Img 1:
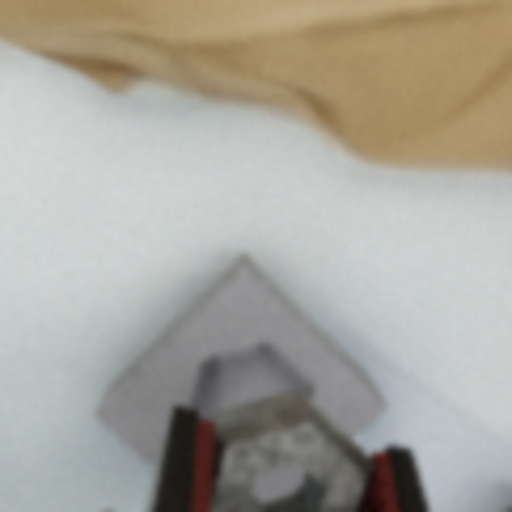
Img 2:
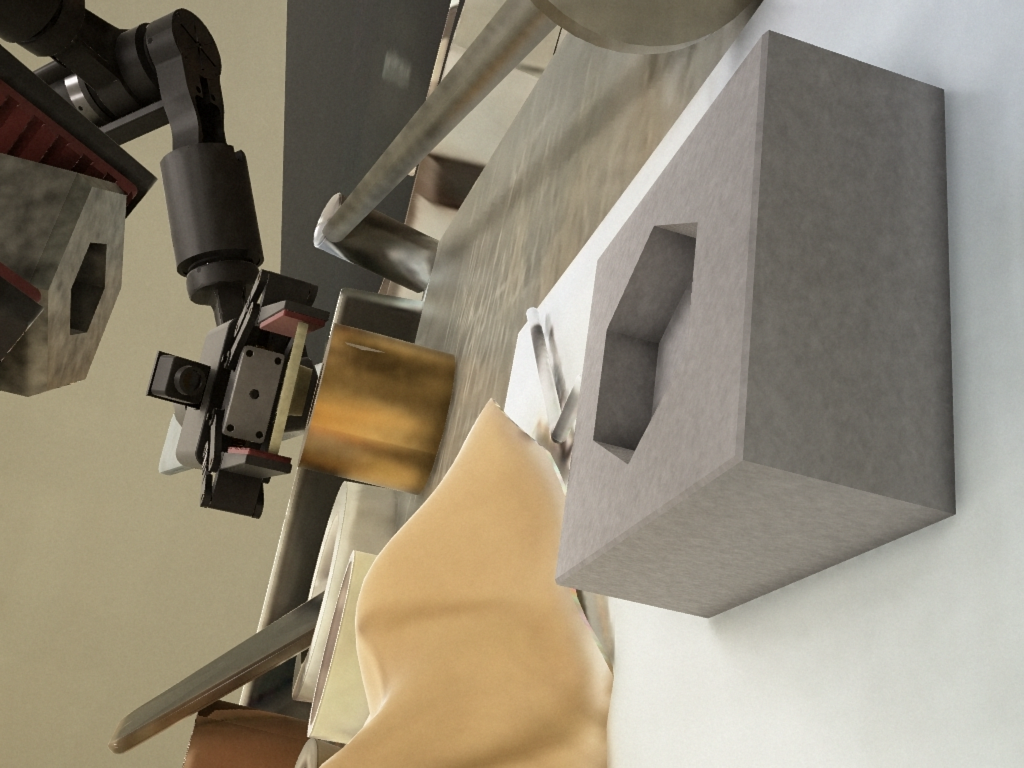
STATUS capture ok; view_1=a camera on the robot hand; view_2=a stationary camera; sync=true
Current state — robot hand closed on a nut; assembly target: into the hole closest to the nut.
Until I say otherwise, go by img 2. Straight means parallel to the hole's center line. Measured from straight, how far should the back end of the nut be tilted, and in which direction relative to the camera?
6°, toward the camera
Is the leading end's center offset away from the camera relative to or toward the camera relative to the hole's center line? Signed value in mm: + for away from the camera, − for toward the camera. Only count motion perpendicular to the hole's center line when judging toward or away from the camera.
7
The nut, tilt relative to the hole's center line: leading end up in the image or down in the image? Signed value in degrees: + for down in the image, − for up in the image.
-1
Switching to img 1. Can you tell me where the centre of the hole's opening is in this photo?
[250, 405]
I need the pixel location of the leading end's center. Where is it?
[273, 468]
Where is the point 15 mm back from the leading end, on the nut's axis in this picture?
[286, 500]
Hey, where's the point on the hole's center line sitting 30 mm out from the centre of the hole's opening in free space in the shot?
[253, 445]
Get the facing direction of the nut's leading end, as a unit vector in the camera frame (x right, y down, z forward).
[-0.14, -0.20, 0.97]
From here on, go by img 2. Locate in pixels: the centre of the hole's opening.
[641, 338]
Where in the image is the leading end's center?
[88, 288]
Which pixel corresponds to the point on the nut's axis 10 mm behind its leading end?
[16, 270]
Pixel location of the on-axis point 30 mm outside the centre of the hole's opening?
[444, 285]
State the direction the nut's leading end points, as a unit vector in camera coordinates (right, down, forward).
[0.97, 0.24, 0.09]
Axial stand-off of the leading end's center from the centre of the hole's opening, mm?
77 mm
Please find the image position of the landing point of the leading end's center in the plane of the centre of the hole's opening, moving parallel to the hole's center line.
[605, 421]
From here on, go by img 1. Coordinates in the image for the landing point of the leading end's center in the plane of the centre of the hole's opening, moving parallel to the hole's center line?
[258, 358]
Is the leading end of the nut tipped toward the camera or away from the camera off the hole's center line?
away
